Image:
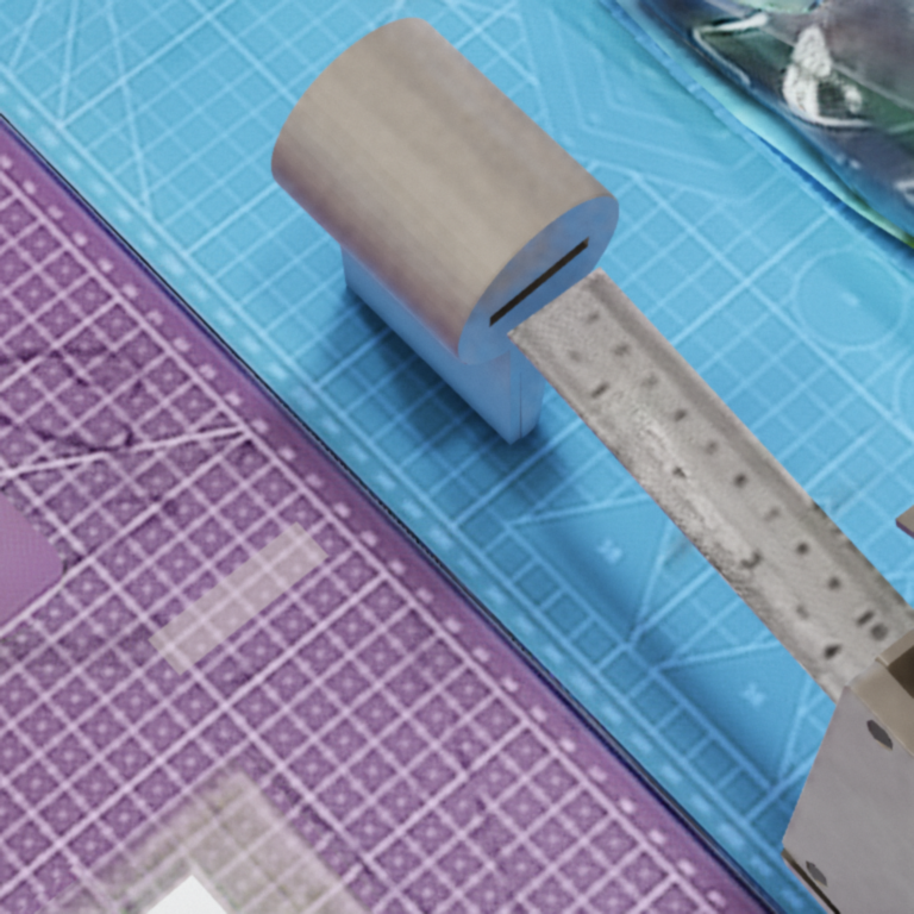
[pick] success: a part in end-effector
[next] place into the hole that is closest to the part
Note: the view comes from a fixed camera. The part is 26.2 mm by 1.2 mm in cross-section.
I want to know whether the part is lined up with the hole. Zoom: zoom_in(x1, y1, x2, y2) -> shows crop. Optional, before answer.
zoom_in(420, 130, 870, 580)
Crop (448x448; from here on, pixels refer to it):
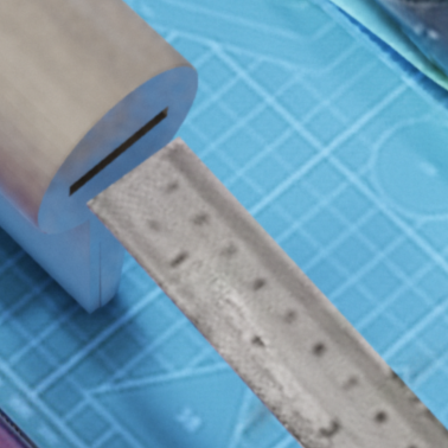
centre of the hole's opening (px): [118, 151]
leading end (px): [132, 170]
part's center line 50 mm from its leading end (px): [280, 334]
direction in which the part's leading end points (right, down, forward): [-0.62, -0.72, 0.31]
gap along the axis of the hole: 5.6 mm
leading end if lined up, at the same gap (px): [136, 167]
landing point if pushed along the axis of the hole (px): [115, 153]
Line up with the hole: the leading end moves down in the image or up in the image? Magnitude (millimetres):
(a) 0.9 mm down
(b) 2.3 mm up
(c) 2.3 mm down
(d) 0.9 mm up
d
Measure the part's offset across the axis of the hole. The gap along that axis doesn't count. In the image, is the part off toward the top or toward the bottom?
Bottom
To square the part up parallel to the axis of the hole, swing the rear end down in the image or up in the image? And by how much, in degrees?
up, 4 degrees
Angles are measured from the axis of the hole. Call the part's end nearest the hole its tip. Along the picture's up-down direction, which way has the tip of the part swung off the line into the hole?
Upward
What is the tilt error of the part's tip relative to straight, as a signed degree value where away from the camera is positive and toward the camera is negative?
+2°
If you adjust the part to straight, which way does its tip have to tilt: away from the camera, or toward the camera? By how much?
Toward the camera, 2 degrees
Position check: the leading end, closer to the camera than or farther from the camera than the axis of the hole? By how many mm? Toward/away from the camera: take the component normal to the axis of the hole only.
closer, 0.4 mm
